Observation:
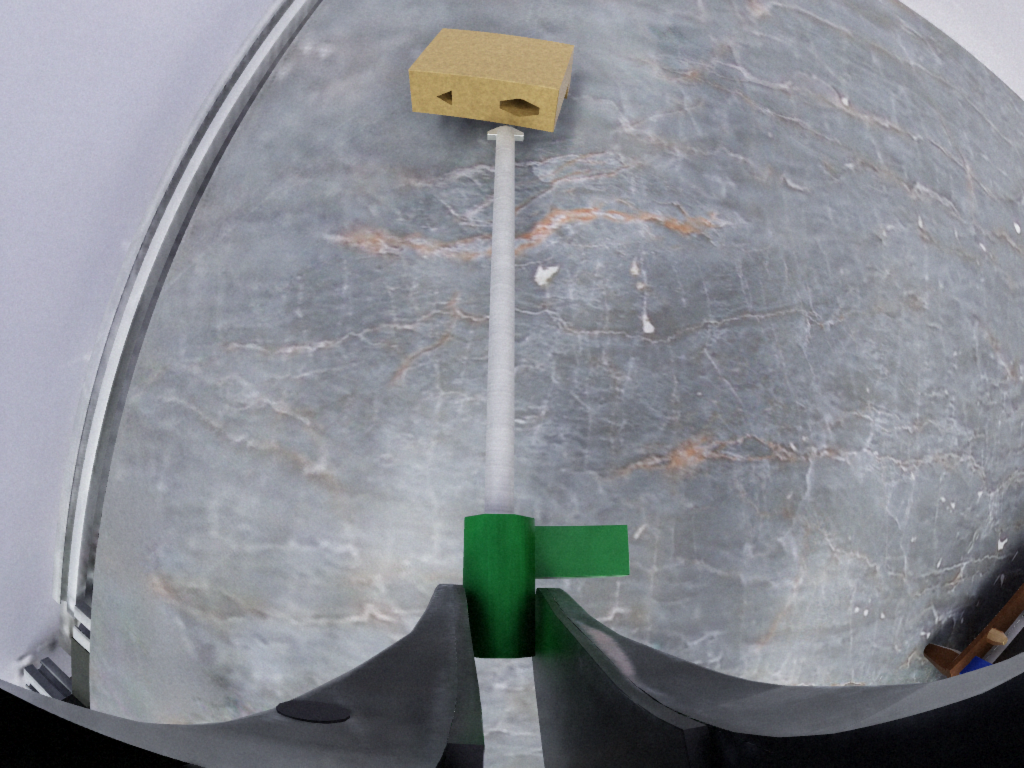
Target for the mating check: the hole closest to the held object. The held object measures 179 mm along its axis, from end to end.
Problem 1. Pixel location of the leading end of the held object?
(505, 128)
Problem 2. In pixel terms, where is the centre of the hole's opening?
(519, 107)
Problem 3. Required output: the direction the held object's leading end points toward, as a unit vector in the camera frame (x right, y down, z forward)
[0.00, -0.90, 0.44]
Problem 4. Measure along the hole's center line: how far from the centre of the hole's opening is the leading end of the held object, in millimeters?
3.0 mm
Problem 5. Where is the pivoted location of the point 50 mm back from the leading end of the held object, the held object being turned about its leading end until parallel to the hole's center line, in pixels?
(470, 212)
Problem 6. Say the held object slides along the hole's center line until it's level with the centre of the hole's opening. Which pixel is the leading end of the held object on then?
(507, 124)
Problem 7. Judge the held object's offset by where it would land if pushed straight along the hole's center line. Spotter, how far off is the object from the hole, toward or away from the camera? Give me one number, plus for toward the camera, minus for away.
-10.0 mm
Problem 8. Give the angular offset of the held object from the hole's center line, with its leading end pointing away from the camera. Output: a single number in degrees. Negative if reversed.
4
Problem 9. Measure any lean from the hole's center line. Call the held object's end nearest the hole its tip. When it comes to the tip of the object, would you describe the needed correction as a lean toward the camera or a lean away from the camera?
Toward
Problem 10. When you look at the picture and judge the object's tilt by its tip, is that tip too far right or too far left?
The tip is too far left.
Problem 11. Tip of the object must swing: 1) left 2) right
2
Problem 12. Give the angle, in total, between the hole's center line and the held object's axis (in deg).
13 degrees
